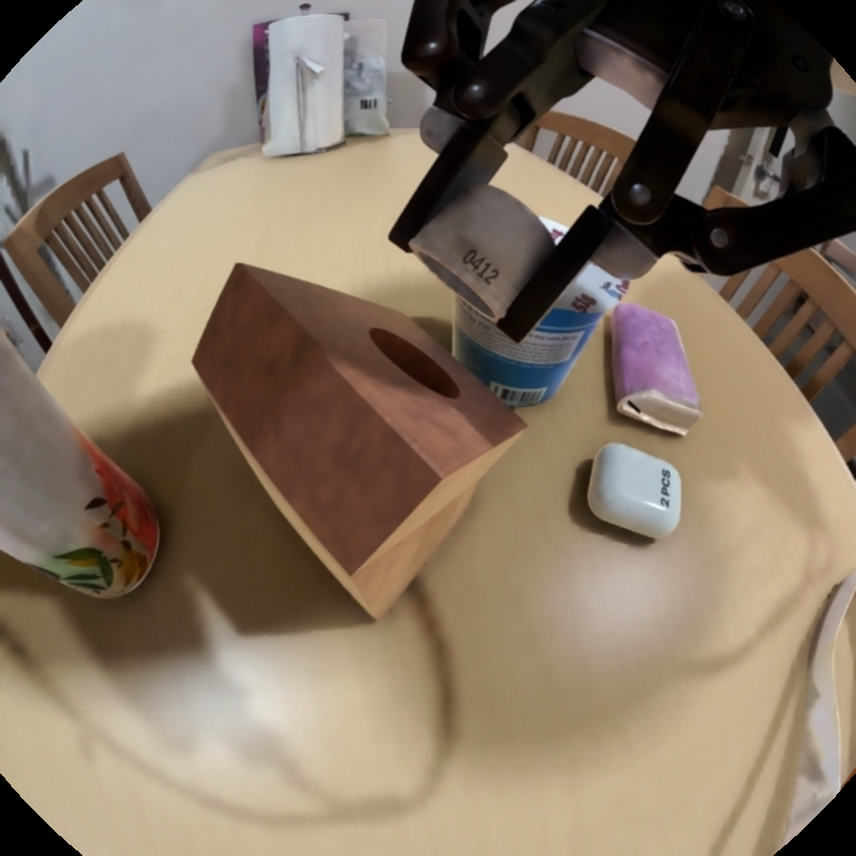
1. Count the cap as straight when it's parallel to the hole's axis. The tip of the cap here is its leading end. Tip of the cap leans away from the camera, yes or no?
No
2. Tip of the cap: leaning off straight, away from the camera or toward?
Toward
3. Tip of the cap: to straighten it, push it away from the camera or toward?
Away
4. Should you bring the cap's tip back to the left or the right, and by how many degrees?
The right, 3°
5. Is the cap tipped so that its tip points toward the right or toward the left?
Its tip points toward the left.
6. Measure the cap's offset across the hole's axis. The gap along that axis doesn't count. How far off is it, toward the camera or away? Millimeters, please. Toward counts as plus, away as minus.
+10 mm
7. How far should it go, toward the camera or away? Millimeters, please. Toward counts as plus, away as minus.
-10 mm
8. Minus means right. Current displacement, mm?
4 mm
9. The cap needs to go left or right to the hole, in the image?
Right
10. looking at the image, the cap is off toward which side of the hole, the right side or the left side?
the left side
